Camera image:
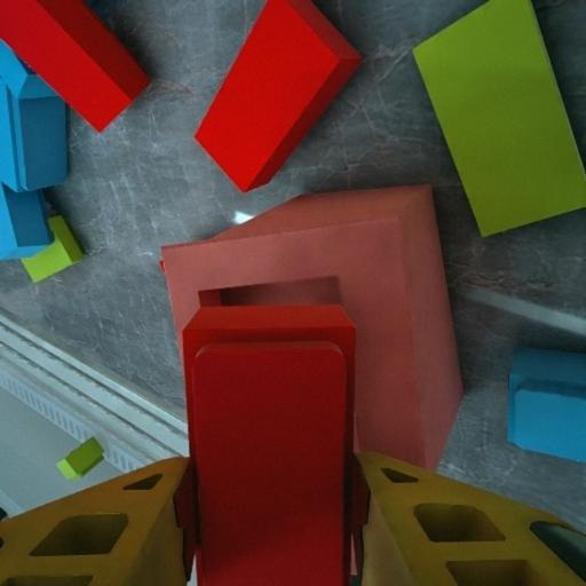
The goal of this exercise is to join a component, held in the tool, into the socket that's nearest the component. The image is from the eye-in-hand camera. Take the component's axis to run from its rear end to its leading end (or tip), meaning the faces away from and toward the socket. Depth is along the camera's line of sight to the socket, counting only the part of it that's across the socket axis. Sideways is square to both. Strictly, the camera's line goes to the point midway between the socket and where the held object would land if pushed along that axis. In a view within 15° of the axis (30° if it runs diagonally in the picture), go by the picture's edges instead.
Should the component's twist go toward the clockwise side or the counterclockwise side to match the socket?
counterclockwise
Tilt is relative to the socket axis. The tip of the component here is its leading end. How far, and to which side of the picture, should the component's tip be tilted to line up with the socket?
13° to the right
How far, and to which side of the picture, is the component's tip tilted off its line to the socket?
13° to the left
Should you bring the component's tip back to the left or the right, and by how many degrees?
The right, 13°
